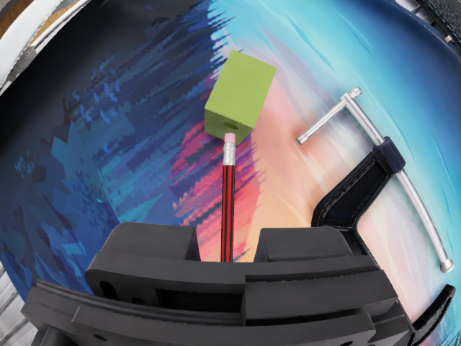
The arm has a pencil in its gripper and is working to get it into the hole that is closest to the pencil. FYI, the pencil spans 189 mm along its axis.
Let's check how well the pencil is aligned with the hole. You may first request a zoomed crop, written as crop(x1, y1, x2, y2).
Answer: crop(170, 110, 270, 210)
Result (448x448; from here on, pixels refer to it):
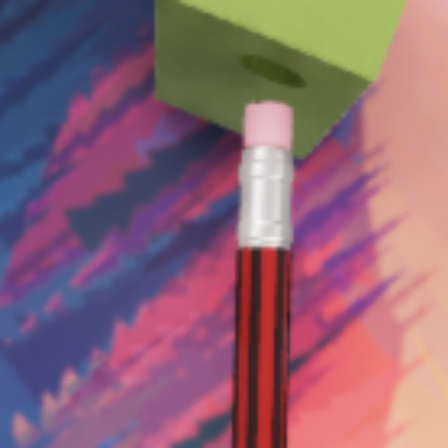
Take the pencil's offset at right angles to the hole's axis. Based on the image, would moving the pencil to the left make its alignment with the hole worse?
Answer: No
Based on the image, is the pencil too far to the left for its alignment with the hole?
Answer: No
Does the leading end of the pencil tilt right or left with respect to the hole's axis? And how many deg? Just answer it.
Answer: left, 20°
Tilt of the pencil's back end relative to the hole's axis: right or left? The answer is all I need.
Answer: right
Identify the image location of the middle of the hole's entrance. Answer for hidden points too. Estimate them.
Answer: (271, 71)
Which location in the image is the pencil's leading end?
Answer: (268, 105)
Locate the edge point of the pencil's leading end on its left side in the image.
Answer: (245, 104)
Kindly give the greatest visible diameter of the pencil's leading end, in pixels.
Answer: 47 px
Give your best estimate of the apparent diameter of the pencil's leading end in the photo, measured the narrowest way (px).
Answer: 11 px
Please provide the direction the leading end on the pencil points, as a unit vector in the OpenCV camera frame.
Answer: [0.03, -1.00, 0.07]
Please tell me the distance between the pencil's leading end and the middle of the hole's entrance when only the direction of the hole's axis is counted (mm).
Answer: 6.9 mm
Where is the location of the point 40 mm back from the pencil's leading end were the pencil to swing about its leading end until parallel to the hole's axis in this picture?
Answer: (170, 352)
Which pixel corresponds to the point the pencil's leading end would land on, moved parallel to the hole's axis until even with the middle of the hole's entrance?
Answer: (284, 65)
